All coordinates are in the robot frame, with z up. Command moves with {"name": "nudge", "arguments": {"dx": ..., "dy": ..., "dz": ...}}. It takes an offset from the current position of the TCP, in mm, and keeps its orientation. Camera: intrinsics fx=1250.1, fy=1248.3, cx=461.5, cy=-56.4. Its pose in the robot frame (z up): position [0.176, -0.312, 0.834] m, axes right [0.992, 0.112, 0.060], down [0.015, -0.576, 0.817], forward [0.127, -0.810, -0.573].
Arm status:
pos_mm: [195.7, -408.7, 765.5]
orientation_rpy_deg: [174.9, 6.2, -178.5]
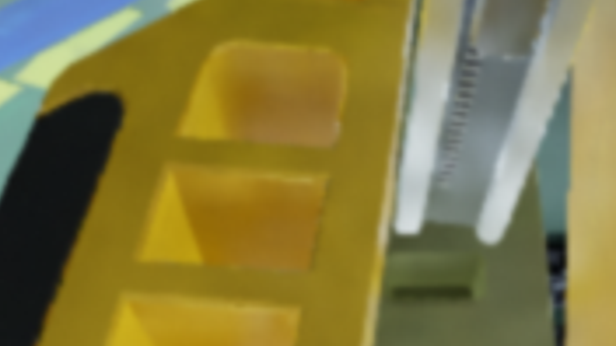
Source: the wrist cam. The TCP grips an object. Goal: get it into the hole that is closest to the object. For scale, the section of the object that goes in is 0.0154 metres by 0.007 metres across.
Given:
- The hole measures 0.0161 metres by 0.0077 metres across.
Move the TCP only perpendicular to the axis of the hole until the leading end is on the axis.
{"name": "nudge", "arguments": {"dx": 0.3, "dy": 0.0, "dz": 0.0}}
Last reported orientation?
[174.9, 6.2, -178.5]
